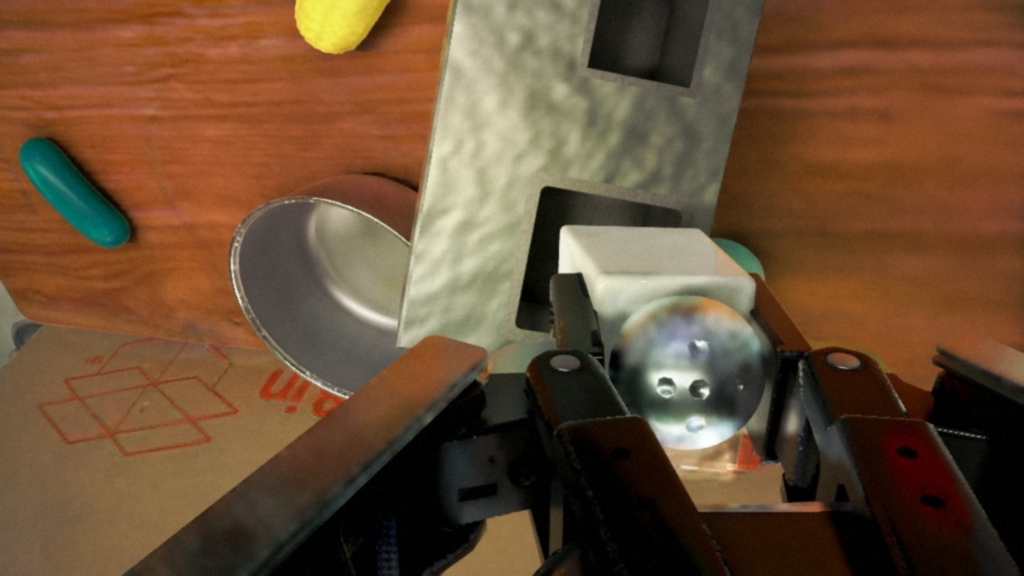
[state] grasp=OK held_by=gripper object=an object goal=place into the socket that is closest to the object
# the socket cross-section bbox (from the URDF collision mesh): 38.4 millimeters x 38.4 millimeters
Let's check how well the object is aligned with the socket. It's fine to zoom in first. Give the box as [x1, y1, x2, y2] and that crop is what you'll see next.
[450, 40, 910, 500]
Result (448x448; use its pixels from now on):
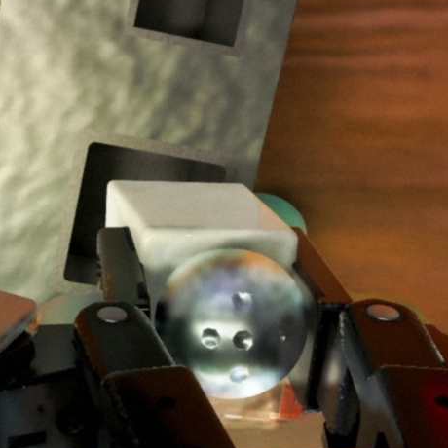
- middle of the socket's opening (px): [144, 223]
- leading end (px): [172, 249]
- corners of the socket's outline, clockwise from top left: [89, 141], [227, 166], [196, 301], [62, 280]
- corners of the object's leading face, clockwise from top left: [107, 179], [245, 183], [236, 317], [101, 314]
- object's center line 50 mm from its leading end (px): [210, 297]
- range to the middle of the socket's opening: 22.0 cm
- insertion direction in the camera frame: [-0.11, -0.22, 0.97]
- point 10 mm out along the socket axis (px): [152, 231]
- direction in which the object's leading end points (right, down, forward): [-0.01, -0.17, 0.98]
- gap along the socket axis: 15.6 mm
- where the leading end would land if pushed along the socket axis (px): [158, 236]
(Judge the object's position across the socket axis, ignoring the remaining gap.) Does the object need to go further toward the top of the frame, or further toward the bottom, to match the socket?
Further toward the top
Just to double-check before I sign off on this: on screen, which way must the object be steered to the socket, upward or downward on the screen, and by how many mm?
Upward, 3.8 mm
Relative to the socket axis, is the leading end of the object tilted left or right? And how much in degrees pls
right, 6.1°
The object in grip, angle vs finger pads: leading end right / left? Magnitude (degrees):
left, 0.2°
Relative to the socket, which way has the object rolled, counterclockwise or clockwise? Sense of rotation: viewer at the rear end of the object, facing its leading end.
counterclockwise
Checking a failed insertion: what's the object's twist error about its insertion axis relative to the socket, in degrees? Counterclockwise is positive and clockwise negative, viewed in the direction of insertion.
9.0°
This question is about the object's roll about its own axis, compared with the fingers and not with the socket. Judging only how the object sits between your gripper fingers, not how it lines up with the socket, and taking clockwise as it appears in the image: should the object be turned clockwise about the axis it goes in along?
No
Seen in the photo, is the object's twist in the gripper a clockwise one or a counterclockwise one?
It's a clockwise twist.
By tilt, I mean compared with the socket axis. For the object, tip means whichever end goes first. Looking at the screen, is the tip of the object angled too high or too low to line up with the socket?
Too low
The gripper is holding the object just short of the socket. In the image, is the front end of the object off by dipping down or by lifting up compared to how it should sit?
down
